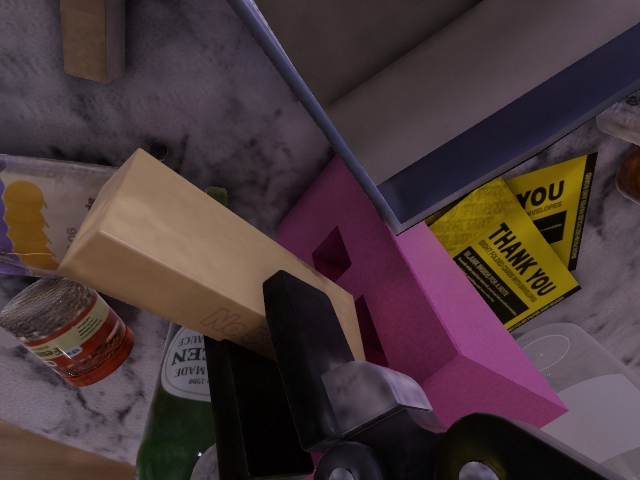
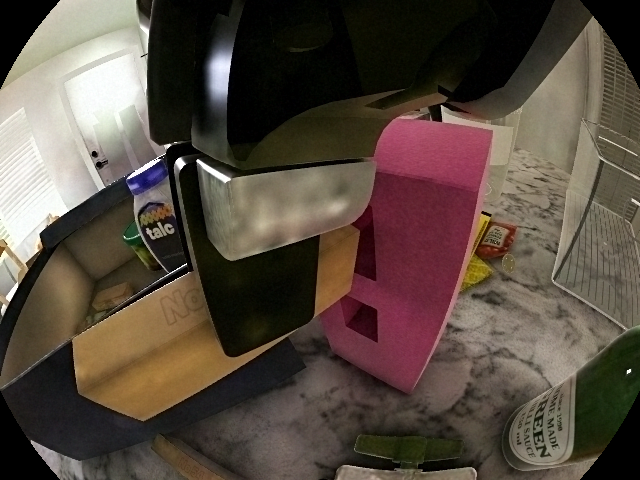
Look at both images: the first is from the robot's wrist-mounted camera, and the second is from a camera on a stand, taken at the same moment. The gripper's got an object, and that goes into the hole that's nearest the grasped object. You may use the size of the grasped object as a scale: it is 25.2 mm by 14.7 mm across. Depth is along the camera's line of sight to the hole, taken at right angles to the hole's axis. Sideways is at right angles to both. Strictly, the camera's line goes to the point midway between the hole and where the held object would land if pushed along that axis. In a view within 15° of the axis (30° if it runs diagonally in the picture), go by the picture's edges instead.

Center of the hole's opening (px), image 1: [354, 344]
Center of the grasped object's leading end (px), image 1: [341, 338]
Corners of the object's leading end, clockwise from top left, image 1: [319, 314], [353, 295], [368, 368], [327, 386]
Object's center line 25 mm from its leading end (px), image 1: [285, 307]
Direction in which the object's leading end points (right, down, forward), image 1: [0.64, 0.50, 0.59]
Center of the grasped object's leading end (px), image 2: [338, 250]
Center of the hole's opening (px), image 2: [348, 239]
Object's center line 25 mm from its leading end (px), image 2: [266, 294]
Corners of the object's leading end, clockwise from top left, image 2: [322, 204], [361, 230], [351, 291], [321, 265]
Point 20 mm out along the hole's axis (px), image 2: [306, 282]
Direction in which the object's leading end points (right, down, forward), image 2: [0.76, -0.43, 0.49]
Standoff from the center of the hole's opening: 5.6 mm
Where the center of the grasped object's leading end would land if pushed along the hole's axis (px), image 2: [348, 239]
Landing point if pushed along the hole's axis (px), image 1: [354, 344]
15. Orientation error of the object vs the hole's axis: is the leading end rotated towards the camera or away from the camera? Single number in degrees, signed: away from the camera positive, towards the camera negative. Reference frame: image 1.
11
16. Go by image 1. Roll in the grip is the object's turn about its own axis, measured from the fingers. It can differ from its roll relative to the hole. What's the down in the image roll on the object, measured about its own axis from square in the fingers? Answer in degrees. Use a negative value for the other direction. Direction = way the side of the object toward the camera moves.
9
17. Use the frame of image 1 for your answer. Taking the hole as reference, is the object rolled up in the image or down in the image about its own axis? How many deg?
10° down
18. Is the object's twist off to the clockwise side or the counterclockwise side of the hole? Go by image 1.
clockwise
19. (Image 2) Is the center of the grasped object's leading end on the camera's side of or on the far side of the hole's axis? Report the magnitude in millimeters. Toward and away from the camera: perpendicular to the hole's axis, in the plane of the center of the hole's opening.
0.0 mm
